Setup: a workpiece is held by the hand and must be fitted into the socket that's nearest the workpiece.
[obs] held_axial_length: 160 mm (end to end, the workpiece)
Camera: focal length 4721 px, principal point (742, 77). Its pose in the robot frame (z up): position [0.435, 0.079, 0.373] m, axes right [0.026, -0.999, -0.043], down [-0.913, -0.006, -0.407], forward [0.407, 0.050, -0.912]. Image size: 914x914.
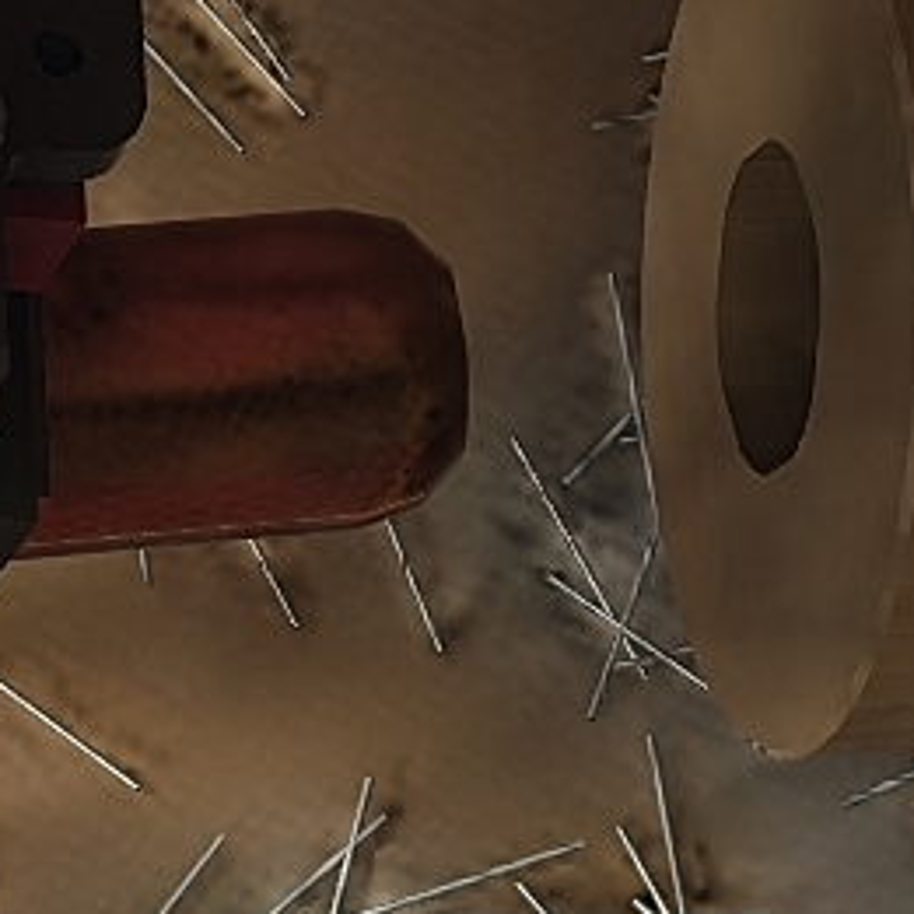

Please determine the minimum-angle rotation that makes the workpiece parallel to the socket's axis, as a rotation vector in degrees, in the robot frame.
[10, 2, -1]
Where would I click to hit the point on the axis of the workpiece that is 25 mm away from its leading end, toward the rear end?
(80, 391)
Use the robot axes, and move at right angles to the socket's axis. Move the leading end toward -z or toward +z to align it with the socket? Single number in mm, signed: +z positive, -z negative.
8.3
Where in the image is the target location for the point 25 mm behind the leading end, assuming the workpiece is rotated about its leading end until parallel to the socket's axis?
(85, 358)
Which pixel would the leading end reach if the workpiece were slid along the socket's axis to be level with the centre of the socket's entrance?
(727, 358)
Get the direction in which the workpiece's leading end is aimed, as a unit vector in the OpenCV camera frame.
[0.98, -0.08, 0.16]
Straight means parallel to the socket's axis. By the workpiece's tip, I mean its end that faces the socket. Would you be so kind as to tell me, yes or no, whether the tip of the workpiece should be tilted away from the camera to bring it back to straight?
Yes
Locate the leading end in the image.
(469, 358)
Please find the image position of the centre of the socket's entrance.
(766, 307)
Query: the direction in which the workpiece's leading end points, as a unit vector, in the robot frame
[0.16, -0.97, -0.16]
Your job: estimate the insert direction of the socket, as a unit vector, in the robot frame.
[0.13, -0.94, -0.33]
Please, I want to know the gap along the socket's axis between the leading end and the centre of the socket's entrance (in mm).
17.5 mm
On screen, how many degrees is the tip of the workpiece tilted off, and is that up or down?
5°, up
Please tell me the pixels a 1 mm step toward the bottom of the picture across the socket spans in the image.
15.6
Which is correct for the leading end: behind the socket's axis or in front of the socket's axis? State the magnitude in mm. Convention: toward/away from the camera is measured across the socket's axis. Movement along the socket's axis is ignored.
behind, 8.2 mm
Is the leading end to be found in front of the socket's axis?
no
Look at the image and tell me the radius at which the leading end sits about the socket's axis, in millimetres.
8.8 mm
